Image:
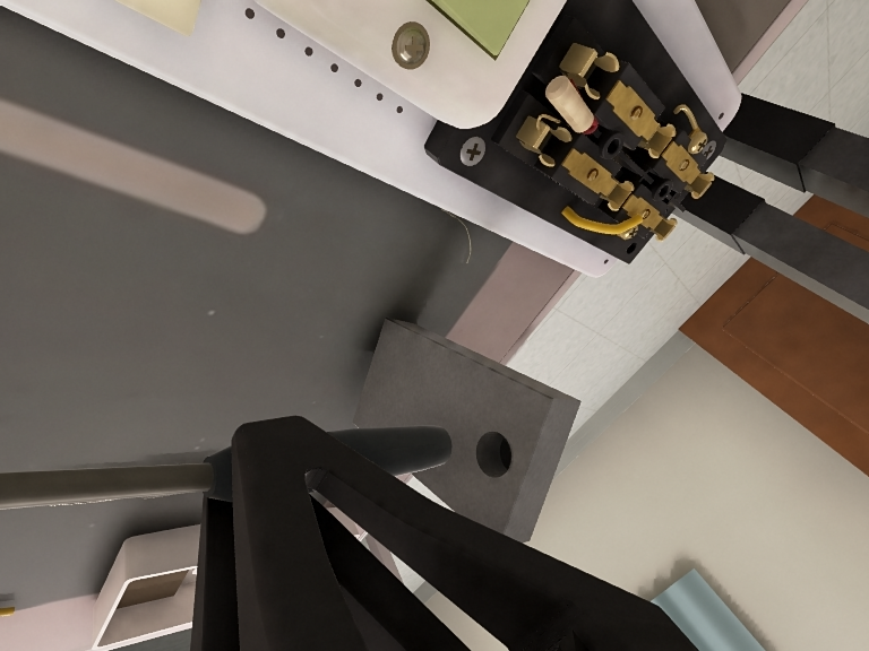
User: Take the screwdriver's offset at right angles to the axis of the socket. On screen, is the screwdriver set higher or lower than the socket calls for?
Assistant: higher
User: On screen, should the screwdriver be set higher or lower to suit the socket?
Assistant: lower
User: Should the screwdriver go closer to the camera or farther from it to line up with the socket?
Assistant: Closer
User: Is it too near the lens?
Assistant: No
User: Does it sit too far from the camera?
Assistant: Yes.
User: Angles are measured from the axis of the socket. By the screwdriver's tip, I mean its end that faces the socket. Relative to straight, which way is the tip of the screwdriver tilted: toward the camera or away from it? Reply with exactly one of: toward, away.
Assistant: away
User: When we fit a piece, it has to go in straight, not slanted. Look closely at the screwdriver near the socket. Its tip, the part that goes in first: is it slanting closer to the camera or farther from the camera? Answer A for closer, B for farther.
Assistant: B
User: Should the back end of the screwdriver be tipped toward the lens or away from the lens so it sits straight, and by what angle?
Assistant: Away from the lens, 3.3°
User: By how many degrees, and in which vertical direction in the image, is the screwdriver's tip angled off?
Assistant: 3.2° up
